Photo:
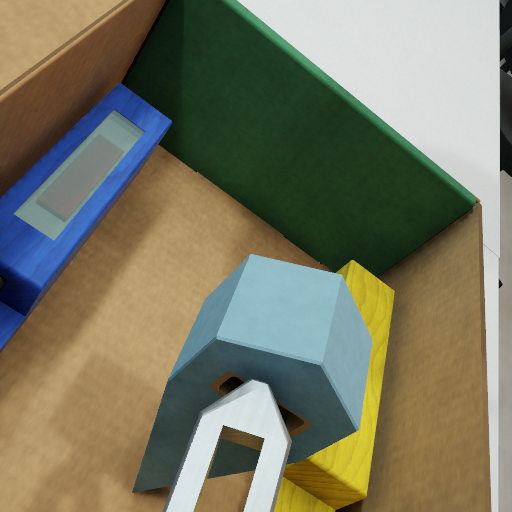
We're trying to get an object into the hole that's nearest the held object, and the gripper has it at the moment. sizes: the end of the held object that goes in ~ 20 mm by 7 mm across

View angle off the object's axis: 63°
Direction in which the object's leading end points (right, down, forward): [0.28, -0.73, 0.63]
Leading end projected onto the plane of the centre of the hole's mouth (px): [260, 381]
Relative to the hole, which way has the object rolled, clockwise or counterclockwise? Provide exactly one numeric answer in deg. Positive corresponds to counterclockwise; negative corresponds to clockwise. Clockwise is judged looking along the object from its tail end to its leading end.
26
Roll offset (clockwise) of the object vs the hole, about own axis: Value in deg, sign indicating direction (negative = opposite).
-26
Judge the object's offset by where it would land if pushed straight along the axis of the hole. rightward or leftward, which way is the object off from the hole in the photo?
leftward
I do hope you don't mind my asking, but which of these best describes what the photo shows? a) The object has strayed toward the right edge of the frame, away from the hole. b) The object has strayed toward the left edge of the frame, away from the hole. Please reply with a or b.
b
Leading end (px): [258, 386]
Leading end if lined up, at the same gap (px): [259, 411]
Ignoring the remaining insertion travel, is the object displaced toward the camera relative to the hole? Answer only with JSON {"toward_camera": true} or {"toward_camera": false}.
{"toward_camera": true}
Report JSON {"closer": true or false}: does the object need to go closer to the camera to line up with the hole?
{"closer": false}
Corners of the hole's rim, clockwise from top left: [215, 389], [233, 375], [306, 422], [286, 434]
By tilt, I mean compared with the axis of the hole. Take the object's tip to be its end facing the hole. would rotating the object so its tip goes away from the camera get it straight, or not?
yes
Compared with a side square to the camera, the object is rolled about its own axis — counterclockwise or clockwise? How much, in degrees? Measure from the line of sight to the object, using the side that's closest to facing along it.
Counterclockwise, 2°
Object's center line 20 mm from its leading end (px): [231, 472]
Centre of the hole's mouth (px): [260, 405]
